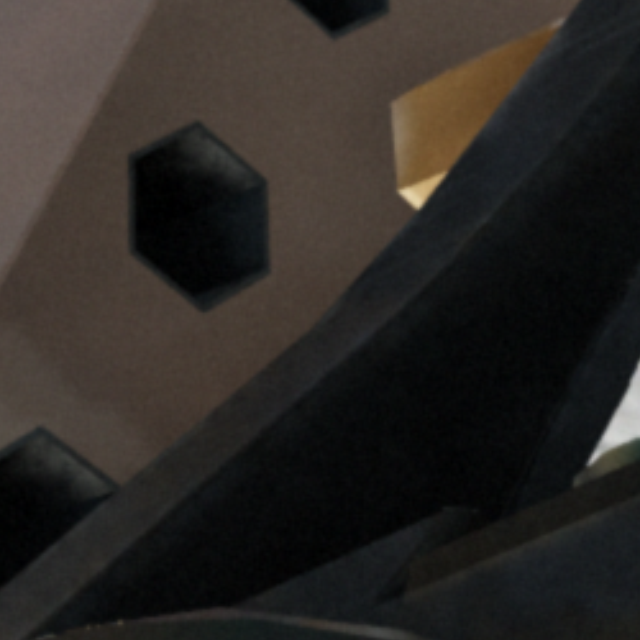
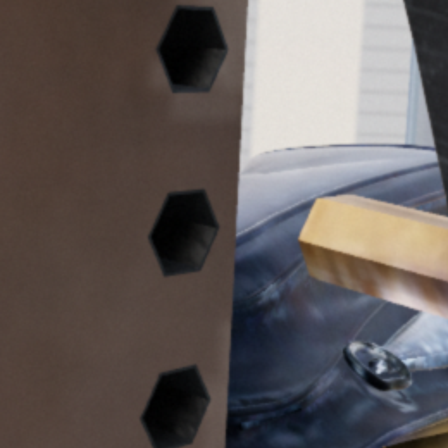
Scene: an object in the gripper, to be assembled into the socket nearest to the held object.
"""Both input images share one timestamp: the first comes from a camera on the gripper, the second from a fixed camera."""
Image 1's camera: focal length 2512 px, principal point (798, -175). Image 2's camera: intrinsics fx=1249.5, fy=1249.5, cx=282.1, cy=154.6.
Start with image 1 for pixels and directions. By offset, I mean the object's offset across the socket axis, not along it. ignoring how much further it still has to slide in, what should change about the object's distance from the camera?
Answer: make it farther
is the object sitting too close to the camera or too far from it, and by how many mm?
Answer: too close to the camera, 3 mm
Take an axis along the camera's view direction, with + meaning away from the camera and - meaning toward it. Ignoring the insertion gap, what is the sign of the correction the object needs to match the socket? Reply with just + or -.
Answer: +
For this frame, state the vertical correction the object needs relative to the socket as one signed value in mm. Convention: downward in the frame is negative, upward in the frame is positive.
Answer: +3 mm
